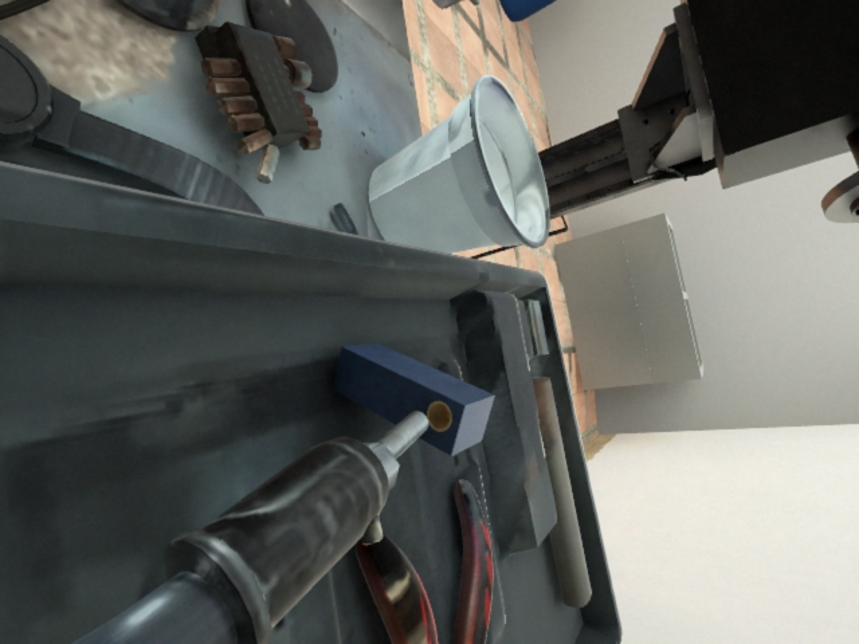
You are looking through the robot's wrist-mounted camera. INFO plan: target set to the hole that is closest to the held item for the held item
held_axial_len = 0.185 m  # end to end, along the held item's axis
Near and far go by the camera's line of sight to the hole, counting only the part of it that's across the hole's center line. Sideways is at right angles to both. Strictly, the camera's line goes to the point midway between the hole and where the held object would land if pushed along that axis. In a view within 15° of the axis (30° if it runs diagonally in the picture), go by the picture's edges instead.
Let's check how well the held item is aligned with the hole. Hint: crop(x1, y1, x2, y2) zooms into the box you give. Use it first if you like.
crop(320, 340, 460, 480)
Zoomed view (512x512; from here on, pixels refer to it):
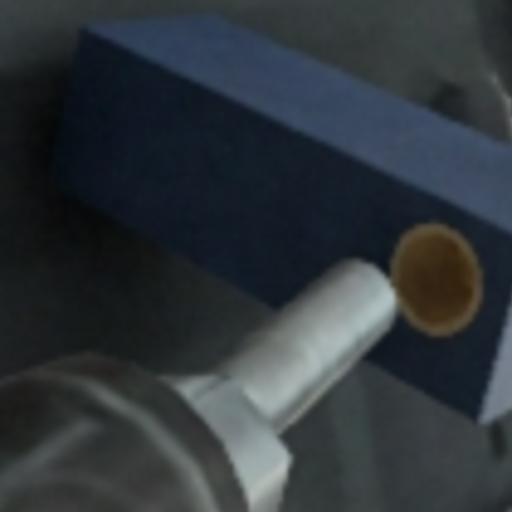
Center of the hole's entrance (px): (435, 279)
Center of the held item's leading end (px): (363, 294)
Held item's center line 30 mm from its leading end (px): (172, 458)
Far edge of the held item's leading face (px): (333, 305)
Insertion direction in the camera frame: [0.56, -0.01, 0.83]
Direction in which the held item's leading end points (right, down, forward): [0.46, -0.22, 0.86]
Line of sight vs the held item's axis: 39°
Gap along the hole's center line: 14.9 mm
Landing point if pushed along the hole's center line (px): (449, 265)
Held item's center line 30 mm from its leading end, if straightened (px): (137, 372)
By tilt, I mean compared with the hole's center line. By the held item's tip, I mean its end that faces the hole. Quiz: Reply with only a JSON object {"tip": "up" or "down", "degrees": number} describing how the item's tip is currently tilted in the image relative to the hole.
{"tip": "up", "degrees": 13}
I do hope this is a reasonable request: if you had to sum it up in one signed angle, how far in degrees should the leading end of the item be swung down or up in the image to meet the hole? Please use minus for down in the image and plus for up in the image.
-13°
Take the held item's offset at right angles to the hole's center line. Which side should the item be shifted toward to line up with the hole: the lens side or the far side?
the far side
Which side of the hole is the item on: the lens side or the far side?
the lens side
